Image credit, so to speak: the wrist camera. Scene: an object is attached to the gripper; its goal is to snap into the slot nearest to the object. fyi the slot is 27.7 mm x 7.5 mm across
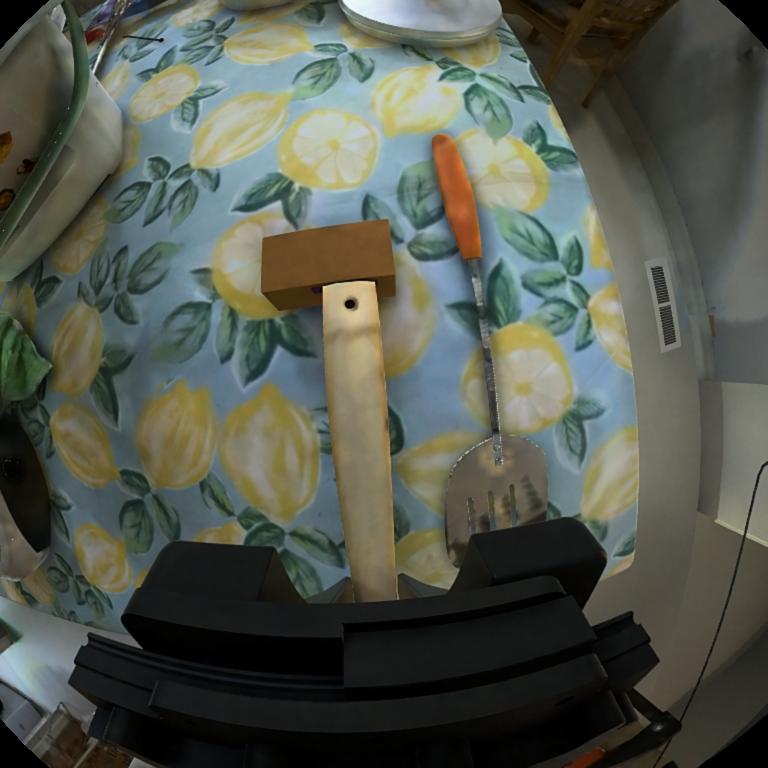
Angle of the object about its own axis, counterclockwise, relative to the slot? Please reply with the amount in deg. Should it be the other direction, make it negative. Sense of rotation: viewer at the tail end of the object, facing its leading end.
-3
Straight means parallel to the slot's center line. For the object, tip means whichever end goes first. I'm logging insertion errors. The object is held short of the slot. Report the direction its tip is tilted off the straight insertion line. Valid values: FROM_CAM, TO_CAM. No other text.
FROM_CAM
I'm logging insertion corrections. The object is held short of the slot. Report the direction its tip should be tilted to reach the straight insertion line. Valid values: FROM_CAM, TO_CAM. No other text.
TO_CAM
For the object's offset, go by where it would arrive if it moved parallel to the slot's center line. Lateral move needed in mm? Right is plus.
-1.7 mm
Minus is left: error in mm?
1.7 mm
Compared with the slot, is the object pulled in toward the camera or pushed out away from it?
Pulled in
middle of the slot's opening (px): (344, 286)
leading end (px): (347, 284)
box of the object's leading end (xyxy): [322, 278, 372, 289]
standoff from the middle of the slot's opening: 1.3 mm
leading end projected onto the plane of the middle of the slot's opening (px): (347, 281)
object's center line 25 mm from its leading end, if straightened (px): (351, 331)
